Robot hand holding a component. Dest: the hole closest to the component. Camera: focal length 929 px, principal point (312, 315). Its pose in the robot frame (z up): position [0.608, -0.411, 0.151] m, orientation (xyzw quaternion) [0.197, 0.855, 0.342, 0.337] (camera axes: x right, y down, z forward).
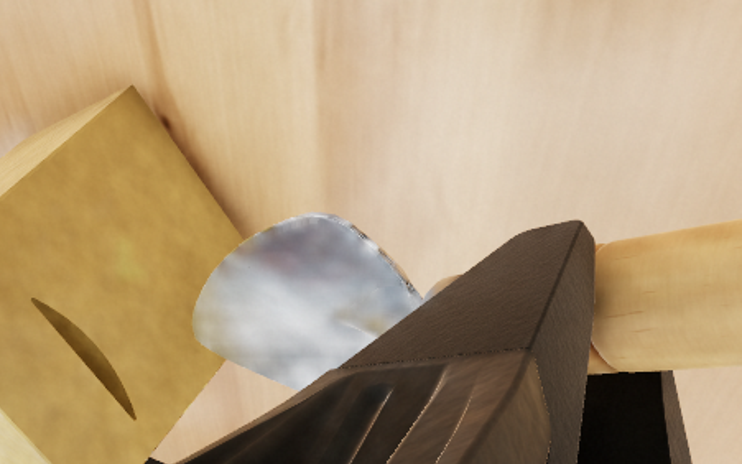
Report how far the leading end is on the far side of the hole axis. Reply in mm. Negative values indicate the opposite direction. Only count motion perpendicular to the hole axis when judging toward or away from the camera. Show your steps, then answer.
Leading end at (197, 338), hole at (91, 355)
Gap along the axis ≈ 32.3 mm
Pushed straight in, it lands at (116, 350)
Its miss has a component of 26.0 px to the far side
Scale that way ≈ 3.63 px/mm
Offset = 26.0 / 3.63 = 7.2 mm
Final answer: 7.2
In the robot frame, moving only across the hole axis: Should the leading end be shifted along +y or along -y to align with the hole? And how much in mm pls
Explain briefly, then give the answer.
Move toward the bottom of the picture ≈ 0.2 mm, along [0.00, 0.76, 0.65]
Move to the far side ≈ -7.2 mm, along [0.00, 0.65, -0.76]
y: 0.2 × 0.76 + -7.2 × 0.65 = -4.5 mm
Final answer: -y, 4.5 mm
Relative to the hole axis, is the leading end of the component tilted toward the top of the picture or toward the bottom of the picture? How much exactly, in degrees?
Up, 1°
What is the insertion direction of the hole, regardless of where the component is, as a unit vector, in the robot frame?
[1.00, 0.00, 0.00]
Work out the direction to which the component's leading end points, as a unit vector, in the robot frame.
[0.99, 0.06, -0.09]
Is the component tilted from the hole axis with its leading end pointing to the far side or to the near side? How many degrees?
Far side, 6°
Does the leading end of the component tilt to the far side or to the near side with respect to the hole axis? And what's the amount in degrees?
Far side, 6°
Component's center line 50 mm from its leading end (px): (345, 321)
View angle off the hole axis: 31°
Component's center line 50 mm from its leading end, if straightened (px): (366, 313)
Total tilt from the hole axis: 6°
